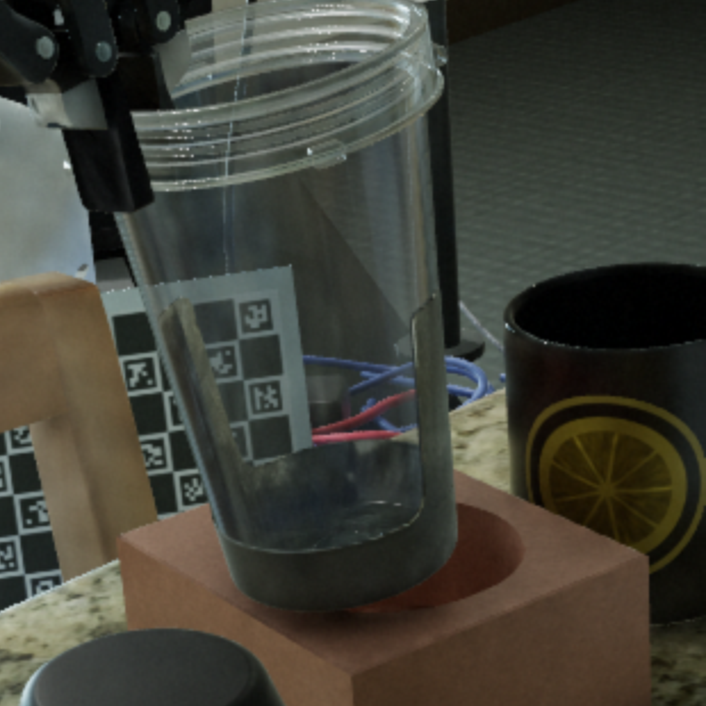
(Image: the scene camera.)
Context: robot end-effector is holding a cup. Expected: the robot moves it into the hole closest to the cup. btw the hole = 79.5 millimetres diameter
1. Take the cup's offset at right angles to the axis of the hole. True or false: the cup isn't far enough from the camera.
True
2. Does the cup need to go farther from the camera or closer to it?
Farther from the camera, by 14 mm.
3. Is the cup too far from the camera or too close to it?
Too close to the camera, by 14 mm.
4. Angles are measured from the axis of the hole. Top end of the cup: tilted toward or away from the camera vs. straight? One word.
toward
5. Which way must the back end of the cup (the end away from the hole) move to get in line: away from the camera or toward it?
Away from the camera
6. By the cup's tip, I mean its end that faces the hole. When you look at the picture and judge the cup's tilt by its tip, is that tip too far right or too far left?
The tip is too far right.
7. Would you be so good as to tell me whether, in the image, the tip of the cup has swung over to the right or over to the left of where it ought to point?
It has swung 5.8° over to the right.
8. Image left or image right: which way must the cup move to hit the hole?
Image right
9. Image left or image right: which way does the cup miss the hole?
Image left
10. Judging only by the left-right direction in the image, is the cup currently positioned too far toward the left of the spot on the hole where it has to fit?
Yes
